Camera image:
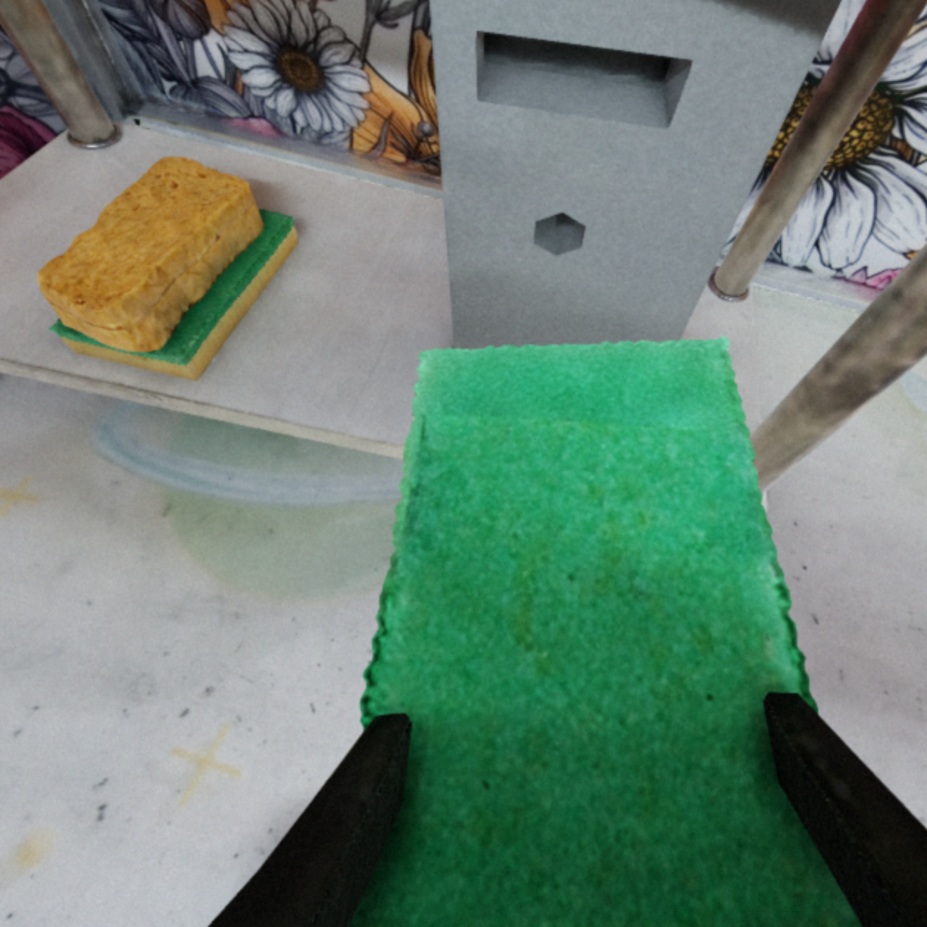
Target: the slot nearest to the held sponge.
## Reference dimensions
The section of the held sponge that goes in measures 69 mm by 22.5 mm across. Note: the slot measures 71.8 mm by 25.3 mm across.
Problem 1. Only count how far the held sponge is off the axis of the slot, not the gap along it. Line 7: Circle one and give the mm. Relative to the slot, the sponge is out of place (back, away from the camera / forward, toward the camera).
Back, away from the camera, 9.0 mm

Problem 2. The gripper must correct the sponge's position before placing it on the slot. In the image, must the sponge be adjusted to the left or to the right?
To the right

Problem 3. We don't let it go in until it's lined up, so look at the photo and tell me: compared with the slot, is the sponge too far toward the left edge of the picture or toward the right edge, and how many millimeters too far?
Toward the left edge, 4.1 mm

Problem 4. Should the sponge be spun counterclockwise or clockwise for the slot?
Clockwise

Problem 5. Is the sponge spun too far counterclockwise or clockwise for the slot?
Counterclockwise

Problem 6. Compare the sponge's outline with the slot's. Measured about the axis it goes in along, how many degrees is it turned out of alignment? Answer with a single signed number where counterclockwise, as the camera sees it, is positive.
+9 degrees
